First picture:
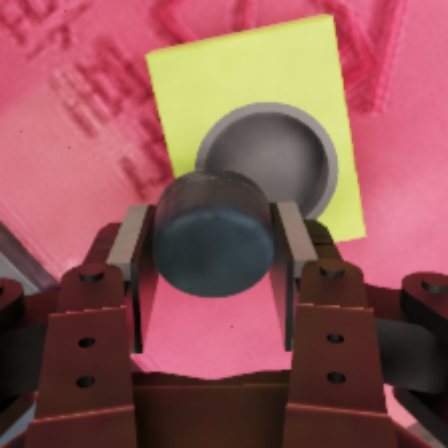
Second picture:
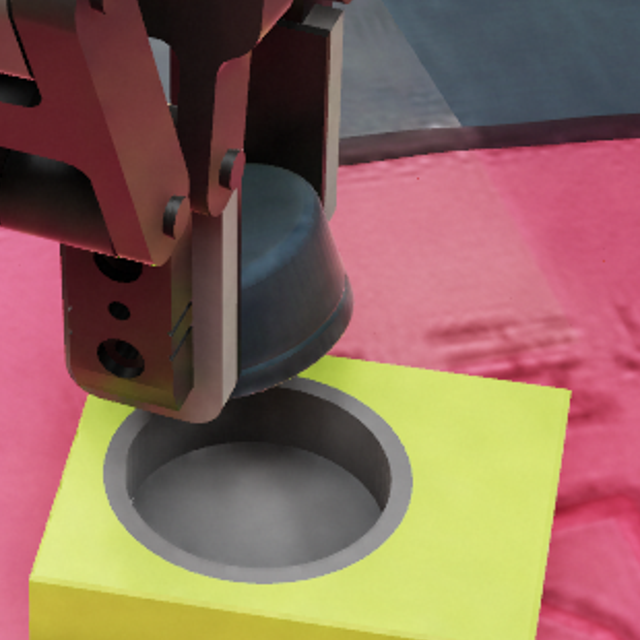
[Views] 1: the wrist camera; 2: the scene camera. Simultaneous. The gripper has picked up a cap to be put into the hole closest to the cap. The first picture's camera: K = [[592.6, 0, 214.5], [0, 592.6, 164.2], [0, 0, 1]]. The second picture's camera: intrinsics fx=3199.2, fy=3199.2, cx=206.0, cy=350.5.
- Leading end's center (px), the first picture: (212, 214)
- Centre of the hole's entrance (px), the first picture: (266, 172)
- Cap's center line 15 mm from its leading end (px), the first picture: (213, 252)
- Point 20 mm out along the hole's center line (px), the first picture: (271, 195)
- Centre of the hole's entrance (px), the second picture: (257, 473)
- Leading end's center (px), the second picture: (242, 330)
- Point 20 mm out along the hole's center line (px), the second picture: (263, 360)
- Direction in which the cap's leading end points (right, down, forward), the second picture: [0.28, 0.79, 0.55]
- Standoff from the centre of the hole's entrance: 10.3 mm
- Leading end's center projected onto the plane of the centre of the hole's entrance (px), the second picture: (239, 387)
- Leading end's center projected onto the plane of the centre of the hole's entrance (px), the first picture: (213, 201)
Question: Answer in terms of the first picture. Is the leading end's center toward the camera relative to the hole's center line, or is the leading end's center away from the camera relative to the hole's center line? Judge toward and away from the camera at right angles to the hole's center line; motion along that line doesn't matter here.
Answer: Away
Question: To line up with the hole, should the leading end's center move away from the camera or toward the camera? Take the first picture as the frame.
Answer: Toward
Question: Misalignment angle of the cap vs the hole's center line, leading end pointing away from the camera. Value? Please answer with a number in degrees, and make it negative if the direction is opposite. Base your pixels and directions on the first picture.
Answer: -18.9
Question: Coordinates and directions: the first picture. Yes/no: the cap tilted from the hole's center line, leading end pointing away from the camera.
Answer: No
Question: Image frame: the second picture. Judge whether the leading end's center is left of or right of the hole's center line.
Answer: Left
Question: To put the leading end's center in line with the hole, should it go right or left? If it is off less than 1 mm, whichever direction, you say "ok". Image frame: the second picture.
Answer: Right
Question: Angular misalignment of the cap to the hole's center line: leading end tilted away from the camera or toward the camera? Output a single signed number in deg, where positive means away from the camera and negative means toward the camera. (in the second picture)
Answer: -5.4
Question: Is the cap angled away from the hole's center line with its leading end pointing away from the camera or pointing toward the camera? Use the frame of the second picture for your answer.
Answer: Toward
